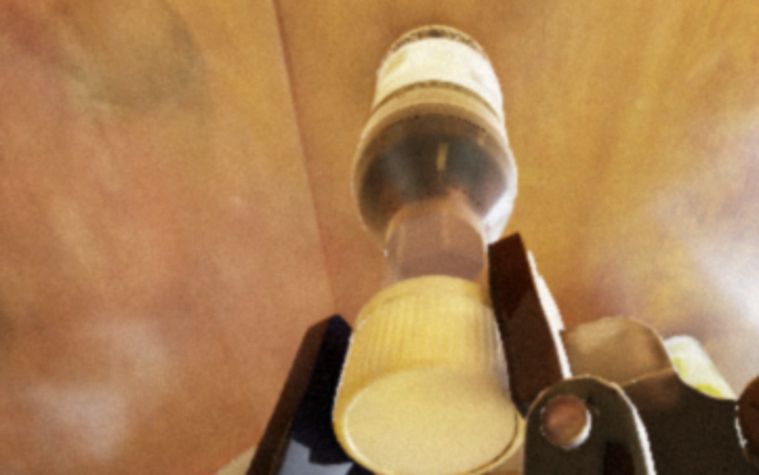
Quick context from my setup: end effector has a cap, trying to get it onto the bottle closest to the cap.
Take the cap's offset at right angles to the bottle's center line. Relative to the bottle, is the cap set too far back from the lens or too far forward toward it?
Too far back from the lens, 2 mm.

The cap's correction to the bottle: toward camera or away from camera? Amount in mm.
Toward camera, 2 mm.

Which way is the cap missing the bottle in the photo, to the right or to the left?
It's missing it to the left.
